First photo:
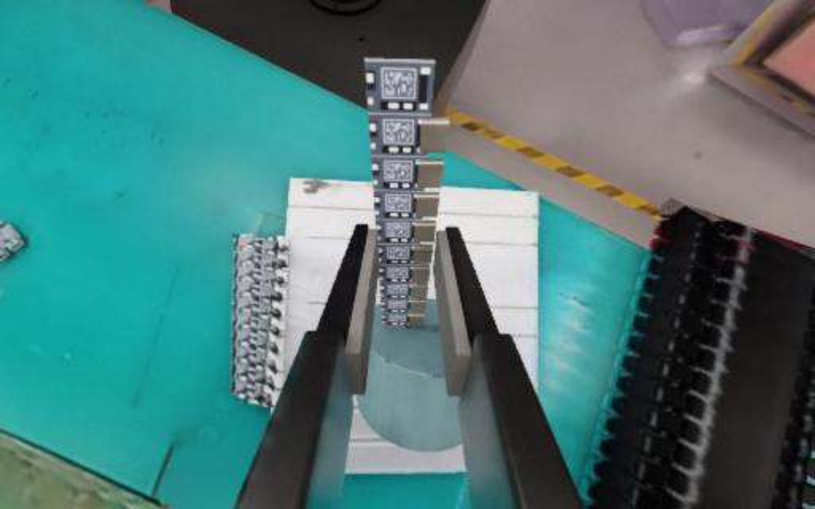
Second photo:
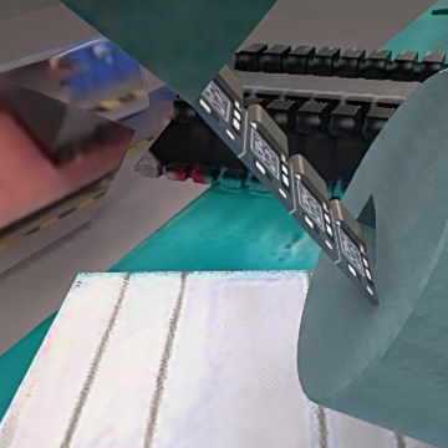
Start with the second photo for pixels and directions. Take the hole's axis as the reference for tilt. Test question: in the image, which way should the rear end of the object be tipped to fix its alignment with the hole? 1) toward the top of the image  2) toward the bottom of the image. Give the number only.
2

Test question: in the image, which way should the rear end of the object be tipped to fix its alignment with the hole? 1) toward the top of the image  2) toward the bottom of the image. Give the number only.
2

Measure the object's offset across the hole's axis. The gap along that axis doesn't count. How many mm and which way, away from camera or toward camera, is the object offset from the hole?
11.8 mm toward the camera.

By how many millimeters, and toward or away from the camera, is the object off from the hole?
11.8 mm toward the camera.

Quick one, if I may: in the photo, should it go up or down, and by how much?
Up, 5.6 mm

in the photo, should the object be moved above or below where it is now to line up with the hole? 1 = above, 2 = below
1

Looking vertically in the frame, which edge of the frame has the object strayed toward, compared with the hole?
The bottom edge

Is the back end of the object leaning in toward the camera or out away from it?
toward

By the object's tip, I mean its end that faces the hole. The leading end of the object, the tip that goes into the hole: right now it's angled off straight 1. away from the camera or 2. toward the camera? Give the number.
1
